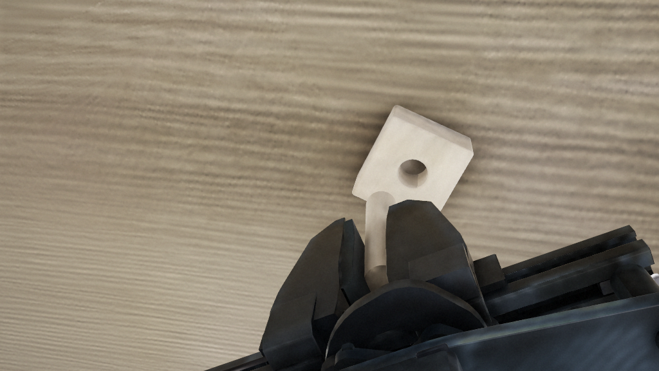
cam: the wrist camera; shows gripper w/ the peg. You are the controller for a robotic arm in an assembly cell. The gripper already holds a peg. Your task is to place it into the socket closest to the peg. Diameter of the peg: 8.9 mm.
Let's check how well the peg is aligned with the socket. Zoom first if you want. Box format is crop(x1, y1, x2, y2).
crop(320, 130, 460, 270)
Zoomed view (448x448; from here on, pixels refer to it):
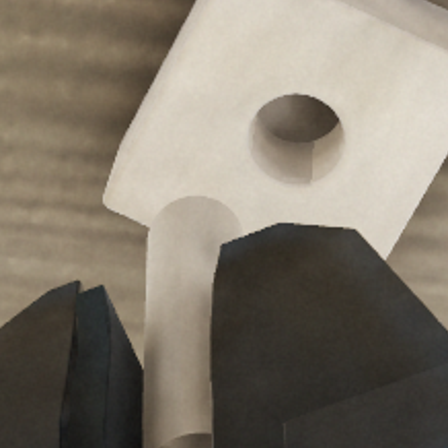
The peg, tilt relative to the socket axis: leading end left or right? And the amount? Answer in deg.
left, 4.9°
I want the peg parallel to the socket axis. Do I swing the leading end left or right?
right
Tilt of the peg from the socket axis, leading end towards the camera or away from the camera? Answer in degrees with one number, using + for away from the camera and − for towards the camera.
-0.4
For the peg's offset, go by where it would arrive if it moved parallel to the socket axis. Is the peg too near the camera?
No
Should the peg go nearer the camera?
Yes
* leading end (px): (195, 237)
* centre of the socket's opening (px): (296, 141)
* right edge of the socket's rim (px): (344, 148)
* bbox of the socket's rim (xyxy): [248, 95, 344, 187]
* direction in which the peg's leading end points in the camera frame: [0.07, -0.36, 0.93]
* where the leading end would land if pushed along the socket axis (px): (210, 164)
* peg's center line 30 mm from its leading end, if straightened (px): (167, 377)
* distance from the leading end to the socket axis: 9 mm
